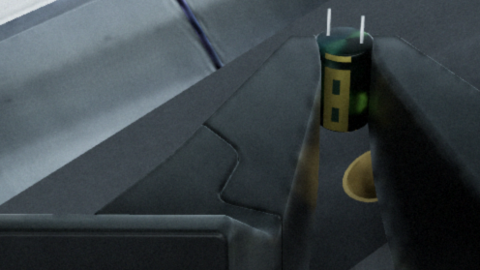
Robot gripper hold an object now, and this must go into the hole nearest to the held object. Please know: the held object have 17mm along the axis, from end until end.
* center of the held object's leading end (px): (341, 118)
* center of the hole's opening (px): (379, 172)
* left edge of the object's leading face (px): (313, 121)
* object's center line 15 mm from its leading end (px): (345, 27)
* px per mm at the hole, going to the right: 6.2
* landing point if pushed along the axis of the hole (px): (379, 195)
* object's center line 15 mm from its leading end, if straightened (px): (301, 35)
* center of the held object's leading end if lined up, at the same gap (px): (343, 96)
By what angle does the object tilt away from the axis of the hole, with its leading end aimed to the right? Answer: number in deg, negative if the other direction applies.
-23
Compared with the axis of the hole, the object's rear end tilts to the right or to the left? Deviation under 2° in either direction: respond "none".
right
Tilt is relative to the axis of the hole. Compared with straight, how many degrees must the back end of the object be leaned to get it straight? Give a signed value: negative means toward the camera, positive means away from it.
+5°
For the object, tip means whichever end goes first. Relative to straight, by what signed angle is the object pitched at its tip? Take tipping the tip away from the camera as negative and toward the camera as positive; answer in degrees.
-5°
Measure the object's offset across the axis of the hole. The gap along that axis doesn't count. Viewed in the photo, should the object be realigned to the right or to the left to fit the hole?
Right
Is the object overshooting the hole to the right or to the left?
left
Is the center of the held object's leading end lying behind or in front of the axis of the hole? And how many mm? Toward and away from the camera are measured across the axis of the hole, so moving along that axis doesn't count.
in front, 5.3 mm
